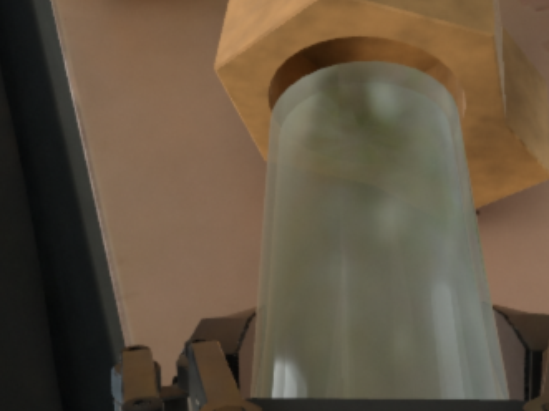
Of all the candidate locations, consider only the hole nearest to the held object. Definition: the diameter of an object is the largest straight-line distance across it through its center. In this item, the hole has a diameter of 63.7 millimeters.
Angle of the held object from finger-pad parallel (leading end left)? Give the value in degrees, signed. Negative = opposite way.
1

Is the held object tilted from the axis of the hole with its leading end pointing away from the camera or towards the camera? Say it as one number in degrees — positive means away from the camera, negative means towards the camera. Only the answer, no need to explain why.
1

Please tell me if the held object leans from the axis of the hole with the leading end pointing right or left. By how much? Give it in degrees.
6 degrees left

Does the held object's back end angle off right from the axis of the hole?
Yes

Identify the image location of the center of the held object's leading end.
(364, 126)

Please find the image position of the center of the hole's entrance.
(366, 106)

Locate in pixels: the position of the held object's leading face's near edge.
(369, 60)

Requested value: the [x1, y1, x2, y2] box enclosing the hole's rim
[267, 36, 465, 163]

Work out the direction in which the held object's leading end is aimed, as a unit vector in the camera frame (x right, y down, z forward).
[-0.02, -0.82, 0.57]

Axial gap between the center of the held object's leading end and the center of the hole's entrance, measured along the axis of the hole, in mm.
7.8 mm

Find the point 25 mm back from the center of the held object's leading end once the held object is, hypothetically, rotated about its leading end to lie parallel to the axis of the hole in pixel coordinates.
(359, 191)

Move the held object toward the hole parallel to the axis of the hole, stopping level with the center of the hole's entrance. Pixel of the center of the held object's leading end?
(365, 107)
